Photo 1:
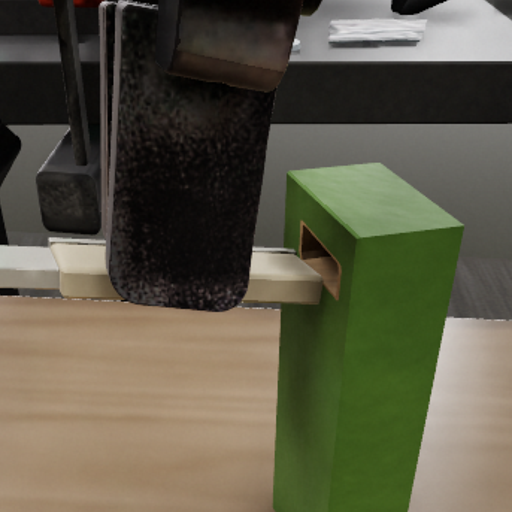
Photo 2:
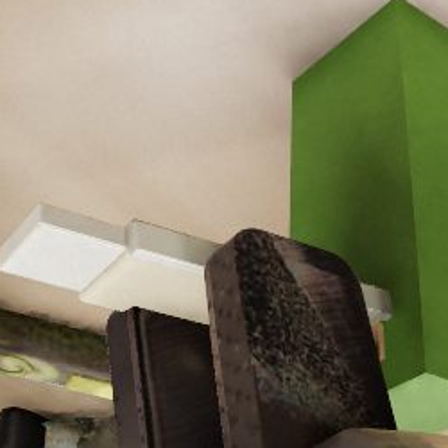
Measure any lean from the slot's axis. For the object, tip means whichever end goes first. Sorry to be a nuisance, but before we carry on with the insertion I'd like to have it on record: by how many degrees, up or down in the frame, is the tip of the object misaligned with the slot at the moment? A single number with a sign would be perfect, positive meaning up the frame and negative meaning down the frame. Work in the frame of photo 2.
+7°
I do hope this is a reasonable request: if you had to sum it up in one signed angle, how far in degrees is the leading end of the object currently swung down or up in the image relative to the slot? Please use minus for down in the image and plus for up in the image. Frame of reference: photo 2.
+7°
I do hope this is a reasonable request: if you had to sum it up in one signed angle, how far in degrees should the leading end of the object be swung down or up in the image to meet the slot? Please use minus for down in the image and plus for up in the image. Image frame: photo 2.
-7°
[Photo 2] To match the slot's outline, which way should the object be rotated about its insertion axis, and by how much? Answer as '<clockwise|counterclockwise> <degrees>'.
clockwise 6
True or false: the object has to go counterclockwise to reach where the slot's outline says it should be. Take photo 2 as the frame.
False.
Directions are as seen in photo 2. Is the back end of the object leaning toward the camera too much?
Yes
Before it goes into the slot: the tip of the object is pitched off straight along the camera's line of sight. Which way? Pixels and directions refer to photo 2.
Away from the lens
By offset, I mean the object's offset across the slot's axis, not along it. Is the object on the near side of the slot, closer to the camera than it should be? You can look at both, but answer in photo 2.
Yes
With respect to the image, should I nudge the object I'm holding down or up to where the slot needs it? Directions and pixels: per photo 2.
down
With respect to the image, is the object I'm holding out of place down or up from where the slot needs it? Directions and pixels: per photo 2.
up
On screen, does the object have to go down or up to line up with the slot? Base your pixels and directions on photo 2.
Down
